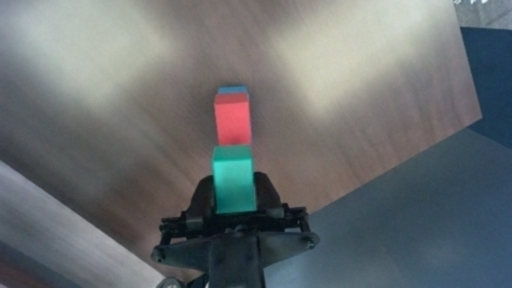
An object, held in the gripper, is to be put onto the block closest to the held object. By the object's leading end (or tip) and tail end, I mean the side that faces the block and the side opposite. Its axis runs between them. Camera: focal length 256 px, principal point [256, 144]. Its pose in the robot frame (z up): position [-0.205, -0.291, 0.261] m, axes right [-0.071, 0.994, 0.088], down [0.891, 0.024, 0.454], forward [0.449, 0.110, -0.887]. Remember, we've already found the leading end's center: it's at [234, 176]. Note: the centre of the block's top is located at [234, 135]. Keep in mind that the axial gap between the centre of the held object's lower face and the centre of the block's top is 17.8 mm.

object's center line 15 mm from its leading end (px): [234, 185]
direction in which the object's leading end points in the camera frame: [-0.08, -0.38, 0.92]
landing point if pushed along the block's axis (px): [234, 165]
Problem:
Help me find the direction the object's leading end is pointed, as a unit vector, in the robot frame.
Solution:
[0.08, 0.01, -1.00]
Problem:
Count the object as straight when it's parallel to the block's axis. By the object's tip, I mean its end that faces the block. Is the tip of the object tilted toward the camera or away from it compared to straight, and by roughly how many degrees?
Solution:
Away from the camera, 5°
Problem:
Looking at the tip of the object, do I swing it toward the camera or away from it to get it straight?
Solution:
Toward
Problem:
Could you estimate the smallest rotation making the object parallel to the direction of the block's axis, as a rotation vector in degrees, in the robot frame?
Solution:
[-1, 5, 0]
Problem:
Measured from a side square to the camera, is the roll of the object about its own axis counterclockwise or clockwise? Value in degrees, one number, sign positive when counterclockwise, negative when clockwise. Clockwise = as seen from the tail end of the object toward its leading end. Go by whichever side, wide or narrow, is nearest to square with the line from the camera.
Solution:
+3
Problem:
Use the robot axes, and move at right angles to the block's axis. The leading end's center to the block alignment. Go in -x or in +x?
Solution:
-x
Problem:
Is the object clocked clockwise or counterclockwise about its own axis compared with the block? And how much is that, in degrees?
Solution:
0 degrees
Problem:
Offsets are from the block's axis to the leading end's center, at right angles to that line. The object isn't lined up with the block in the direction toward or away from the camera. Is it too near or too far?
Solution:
Too far
